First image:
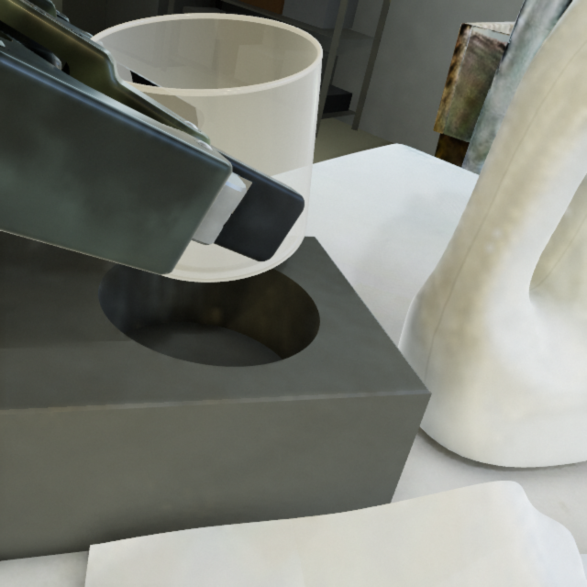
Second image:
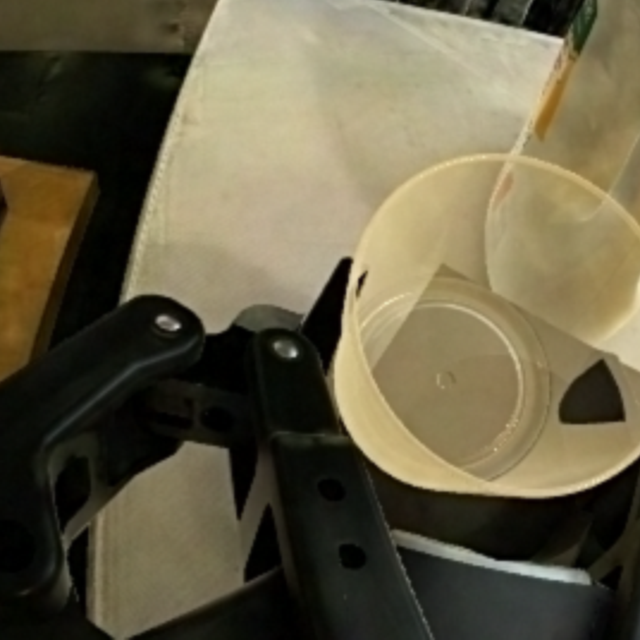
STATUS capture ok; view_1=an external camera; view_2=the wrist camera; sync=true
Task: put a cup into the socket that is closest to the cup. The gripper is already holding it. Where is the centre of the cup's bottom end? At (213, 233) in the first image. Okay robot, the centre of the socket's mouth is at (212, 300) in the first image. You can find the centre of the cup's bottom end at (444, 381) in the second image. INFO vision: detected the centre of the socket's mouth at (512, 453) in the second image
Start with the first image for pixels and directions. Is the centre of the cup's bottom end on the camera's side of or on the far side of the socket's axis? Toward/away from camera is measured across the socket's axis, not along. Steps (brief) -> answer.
The first image: leading end at (213, 233), socket at (212, 300)
The second image: leading end at (444, 381), socket at (512, 453)
Let g be the gap along the axis, d the offset away from the first image's camera, and s the offset to the right in the first image
s ≈ -3.2 mm
In the first image it looks 21.3 mm out along the axis: 0.86 g + 0.51 d = 21.3
In the second image it looks -26.9 mm across the axis (down is positive): -0.98 d - 0.18 s = -26.9
Solving: g = 8.1 mm, d = 28.0 mm
Answer: Far side
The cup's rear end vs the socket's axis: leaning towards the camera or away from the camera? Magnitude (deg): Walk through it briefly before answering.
If it were straight, the cup would be seen about 65° from end-on
It's seen about 58° from end-on
Its rear end leans 65 - 58 = 7° towards the camera, so its leading end points away from the camera
Answer: Towards, 7 deg
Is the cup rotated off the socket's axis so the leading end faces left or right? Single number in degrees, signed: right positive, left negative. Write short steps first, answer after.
Leading end at (213, 233)
50 mm back along its center line: (205, 81)
If it were straight, that would be at (239, 78)
The difference has a component of 31.9 px left
At about 3.55 px/mm, that's 31.9 / 3.55 = 9.0 mm
Its rear end leans asin(9.0 / 50) = 10° that way, so its leading end points right
Answer: 10
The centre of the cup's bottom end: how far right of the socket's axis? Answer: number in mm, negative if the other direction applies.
-3.2
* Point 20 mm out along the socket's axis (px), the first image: (222, 239)
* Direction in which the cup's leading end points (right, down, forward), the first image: [-0.03, 0.80, 0.60]
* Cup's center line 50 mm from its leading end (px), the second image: (516, 324)
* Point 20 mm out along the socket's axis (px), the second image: (545, 429)
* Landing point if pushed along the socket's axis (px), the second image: (435, 393)
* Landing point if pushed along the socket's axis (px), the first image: (209, 255)
